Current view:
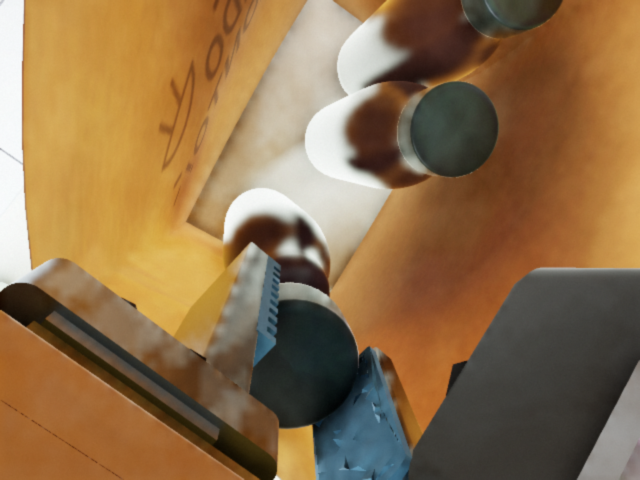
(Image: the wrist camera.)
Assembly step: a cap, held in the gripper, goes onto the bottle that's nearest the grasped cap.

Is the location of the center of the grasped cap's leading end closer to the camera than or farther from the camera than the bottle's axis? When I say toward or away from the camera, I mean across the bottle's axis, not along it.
closer

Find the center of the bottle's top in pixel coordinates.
(294, 298)

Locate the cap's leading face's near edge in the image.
(265, 285)

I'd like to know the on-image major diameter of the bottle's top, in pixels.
64 px

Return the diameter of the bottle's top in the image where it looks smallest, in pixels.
59 px

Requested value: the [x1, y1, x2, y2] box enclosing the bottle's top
[263, 268, 325, 328]

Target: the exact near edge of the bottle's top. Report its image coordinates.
(284, 269)

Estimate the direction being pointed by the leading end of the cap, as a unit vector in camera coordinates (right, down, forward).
[-0.13, -0.20, 0.97]

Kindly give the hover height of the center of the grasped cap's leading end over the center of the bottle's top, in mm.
38 mm

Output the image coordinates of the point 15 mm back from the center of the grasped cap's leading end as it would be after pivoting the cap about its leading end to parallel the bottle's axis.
(295, 366)

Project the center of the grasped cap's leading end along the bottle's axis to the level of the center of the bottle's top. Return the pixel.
(273, 297)

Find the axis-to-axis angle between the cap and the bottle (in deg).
3°
